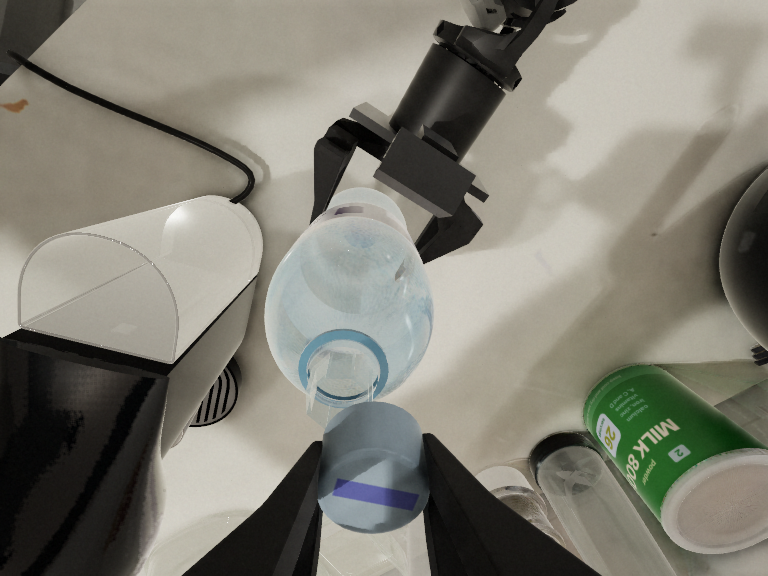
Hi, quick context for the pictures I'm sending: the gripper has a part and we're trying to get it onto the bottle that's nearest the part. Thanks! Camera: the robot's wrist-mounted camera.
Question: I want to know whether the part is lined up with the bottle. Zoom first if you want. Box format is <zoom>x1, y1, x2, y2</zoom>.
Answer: <zoom>200, 330, 440, 570</zoom>
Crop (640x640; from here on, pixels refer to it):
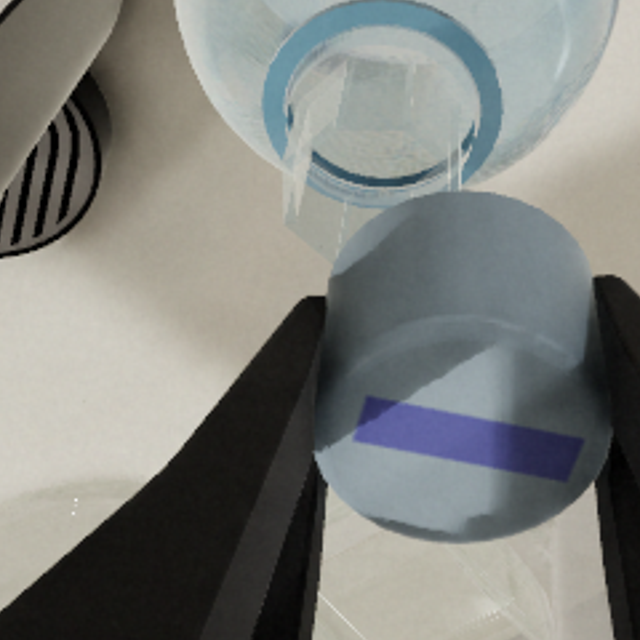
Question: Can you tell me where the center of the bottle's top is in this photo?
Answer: [371, 196]
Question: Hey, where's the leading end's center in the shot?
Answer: [461, 301]
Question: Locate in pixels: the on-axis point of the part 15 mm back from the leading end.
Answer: [462, 421]
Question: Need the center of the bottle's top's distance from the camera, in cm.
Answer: 12.6 cm
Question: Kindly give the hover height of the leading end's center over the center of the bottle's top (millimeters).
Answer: 15 mm
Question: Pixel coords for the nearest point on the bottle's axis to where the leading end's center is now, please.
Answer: [360, 286]
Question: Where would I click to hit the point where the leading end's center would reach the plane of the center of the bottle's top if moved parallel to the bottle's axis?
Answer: [461, 210]
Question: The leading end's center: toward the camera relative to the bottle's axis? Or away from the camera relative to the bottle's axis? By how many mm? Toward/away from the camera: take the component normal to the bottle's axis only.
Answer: Away, 1 mm
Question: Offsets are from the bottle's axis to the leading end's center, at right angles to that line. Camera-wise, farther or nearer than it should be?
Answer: Farther
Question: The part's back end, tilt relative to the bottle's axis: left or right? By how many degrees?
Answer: 0°
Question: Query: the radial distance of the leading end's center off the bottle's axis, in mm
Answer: 11 mm
